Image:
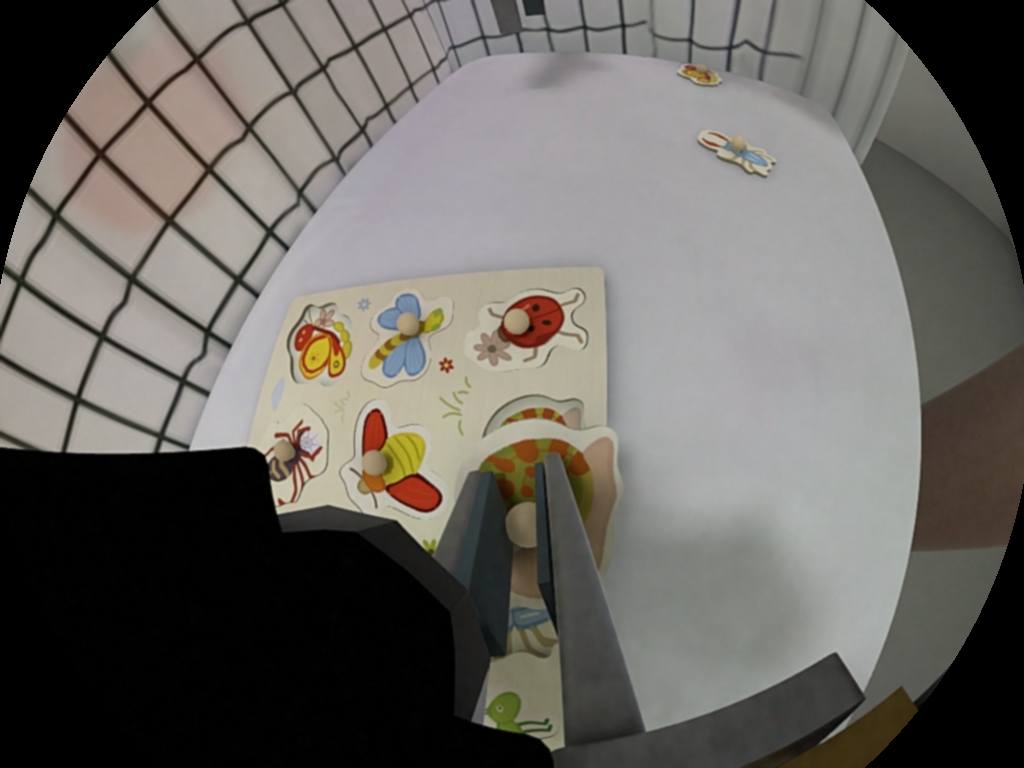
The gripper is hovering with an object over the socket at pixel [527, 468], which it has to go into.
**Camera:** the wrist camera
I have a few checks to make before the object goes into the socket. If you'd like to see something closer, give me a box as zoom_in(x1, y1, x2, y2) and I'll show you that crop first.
zoom_in(340, 280, 810, 750)
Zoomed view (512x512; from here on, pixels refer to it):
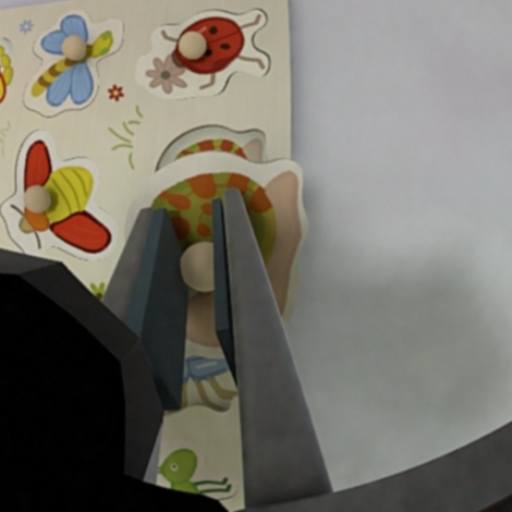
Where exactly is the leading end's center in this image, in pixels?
(207, 273)
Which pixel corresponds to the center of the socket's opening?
(204, 204)
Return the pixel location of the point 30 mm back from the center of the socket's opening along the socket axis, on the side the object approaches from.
(190, 193)
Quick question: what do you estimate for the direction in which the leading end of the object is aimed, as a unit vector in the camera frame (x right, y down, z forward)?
[0.10, -0.01, 0.99]
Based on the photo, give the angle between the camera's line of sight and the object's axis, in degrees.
24
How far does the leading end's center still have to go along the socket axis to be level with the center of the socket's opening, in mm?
Can't tell exactly when looking along the axis: roughly 45 to 62 mm. A look from the side would settle it.
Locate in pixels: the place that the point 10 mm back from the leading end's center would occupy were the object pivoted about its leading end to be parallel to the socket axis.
(201, 274)
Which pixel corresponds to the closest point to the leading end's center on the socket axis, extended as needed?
(178, 183)
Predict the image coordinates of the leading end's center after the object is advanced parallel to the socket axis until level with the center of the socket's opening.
(226, 268)
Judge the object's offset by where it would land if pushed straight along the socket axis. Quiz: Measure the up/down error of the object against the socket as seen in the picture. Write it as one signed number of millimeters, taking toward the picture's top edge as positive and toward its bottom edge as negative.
-25.9 mm
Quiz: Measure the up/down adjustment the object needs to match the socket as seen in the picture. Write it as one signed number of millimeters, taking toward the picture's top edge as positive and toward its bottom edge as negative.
+25.9 mm
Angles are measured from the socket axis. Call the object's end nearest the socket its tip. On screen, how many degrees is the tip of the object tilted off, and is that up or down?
21°, up
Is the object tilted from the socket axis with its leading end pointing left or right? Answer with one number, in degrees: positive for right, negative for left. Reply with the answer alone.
-5
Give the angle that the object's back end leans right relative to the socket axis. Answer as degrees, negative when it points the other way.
5
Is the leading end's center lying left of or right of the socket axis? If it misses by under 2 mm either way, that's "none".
right
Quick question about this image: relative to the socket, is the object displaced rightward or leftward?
It's displaced rightward.
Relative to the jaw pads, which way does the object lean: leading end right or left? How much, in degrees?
0°
